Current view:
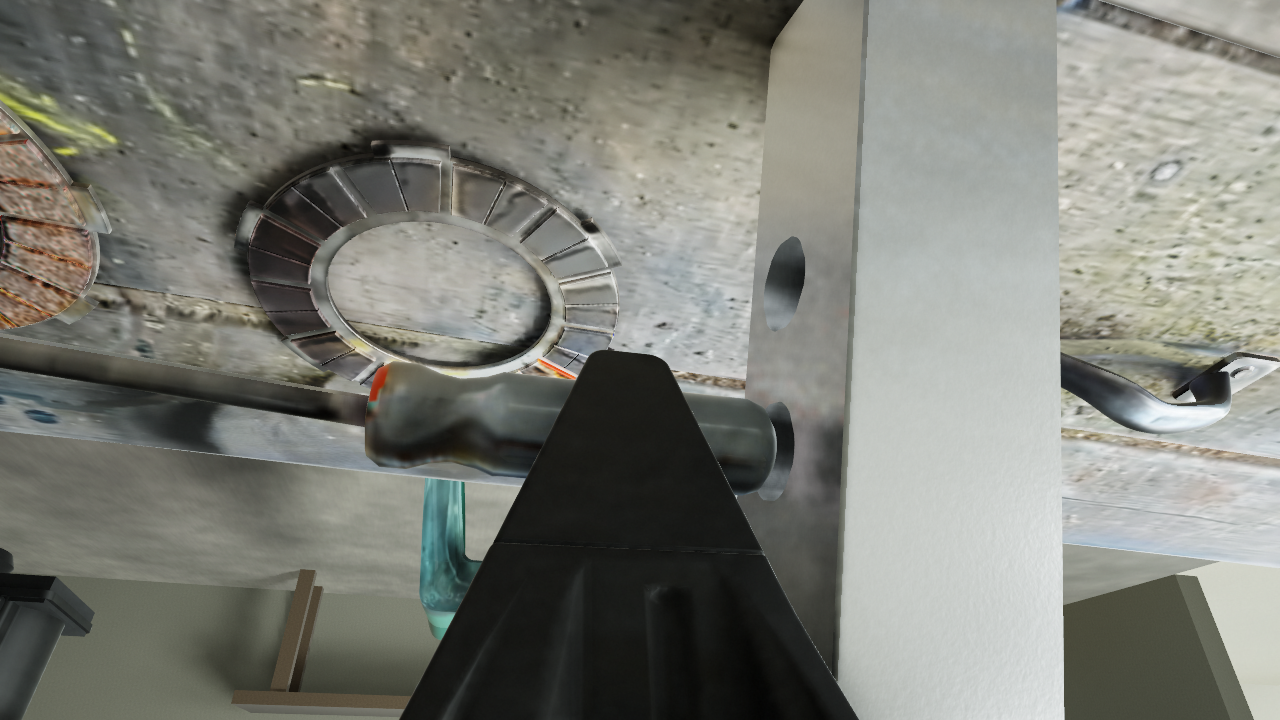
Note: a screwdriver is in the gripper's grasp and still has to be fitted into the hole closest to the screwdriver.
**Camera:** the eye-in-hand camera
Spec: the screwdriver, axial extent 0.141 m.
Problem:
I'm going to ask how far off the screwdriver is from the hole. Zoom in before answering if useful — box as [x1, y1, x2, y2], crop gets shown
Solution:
[420, 160, 980, 720]
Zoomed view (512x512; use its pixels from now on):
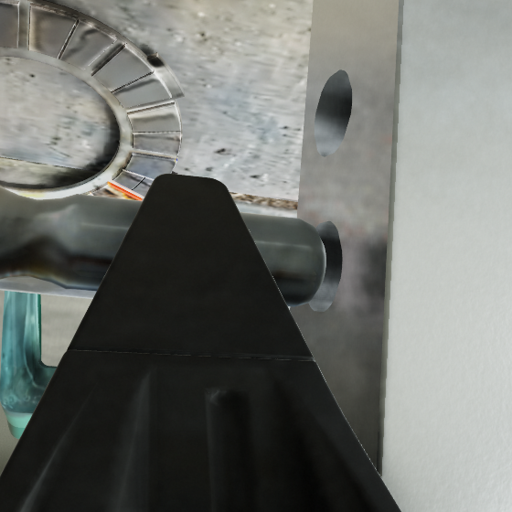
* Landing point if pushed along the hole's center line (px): (331, 268)

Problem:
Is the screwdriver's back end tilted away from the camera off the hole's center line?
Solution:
Yes

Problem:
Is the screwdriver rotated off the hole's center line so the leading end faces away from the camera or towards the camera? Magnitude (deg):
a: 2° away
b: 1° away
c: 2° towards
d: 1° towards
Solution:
c
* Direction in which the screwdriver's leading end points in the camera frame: [0.97, 0.14, 0.20]
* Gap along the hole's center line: 0.3 cm

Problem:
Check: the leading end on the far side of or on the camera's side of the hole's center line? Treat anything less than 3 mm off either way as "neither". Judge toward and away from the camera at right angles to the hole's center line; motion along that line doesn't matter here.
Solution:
Camera's side
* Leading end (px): (316, 266)
